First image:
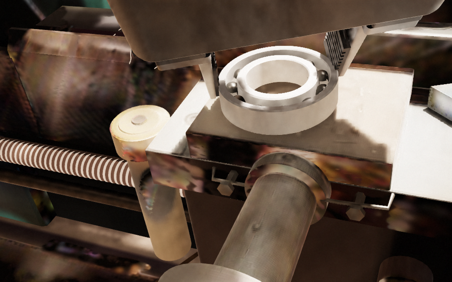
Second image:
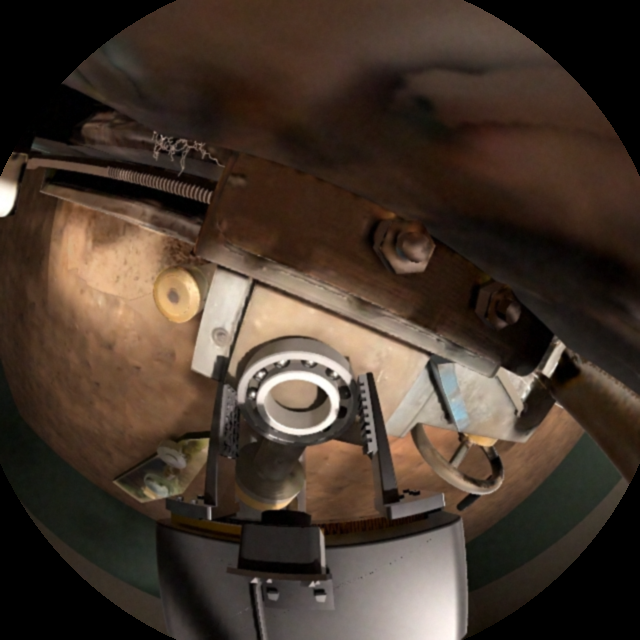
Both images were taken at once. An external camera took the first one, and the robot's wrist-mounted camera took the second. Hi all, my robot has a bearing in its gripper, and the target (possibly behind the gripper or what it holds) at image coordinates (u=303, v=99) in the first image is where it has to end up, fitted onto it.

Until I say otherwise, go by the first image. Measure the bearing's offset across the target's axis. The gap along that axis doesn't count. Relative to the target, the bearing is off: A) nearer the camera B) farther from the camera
A

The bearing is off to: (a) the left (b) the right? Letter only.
a
